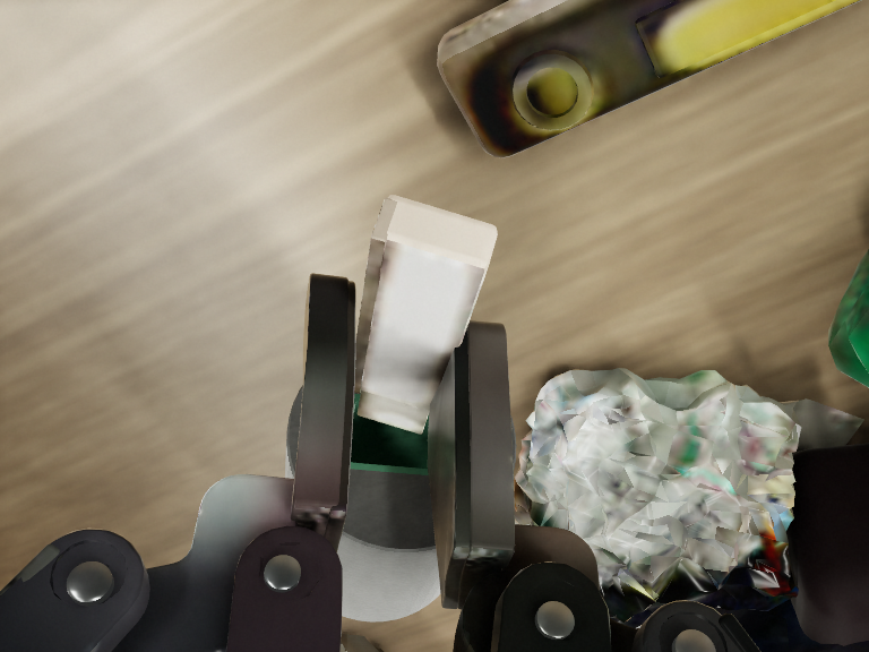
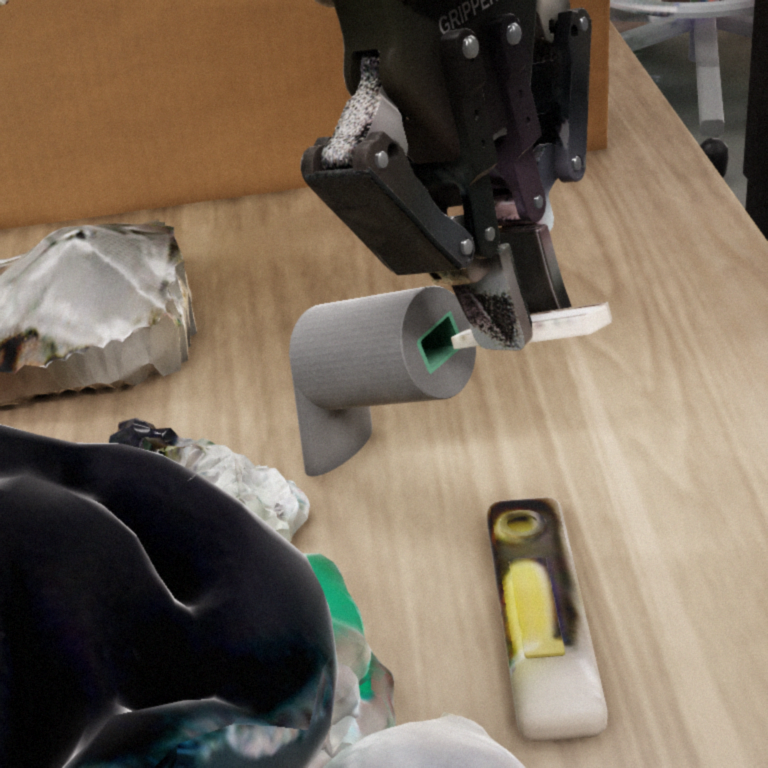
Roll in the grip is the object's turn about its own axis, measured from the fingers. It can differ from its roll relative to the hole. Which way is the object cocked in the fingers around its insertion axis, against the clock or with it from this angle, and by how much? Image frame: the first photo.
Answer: With the clock, 13°

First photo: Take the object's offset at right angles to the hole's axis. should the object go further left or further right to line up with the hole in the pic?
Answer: further right

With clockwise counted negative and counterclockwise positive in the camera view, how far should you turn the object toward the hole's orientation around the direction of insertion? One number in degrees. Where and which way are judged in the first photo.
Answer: +11°
